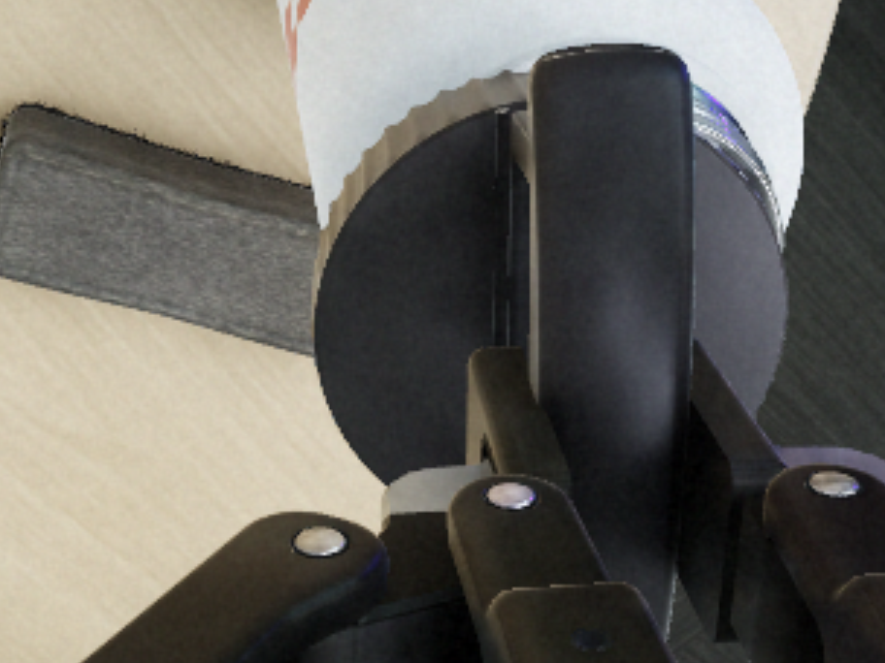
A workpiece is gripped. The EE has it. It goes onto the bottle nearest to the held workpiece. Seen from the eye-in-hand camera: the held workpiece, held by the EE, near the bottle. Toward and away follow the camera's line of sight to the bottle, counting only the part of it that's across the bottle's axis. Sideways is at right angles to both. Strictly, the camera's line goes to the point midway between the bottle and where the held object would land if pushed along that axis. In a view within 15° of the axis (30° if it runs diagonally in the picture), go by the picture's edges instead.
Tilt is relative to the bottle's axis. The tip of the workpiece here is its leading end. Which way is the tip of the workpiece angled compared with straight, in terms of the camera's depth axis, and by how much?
Away from the camera, 10°
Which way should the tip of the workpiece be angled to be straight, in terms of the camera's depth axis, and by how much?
Toward the camera, 10°
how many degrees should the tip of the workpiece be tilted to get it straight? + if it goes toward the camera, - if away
+10°
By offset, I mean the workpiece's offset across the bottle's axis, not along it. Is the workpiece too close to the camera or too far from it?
Too close
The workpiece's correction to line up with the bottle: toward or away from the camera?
Away
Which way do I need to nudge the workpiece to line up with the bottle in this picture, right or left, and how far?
Right, 12.3 mm
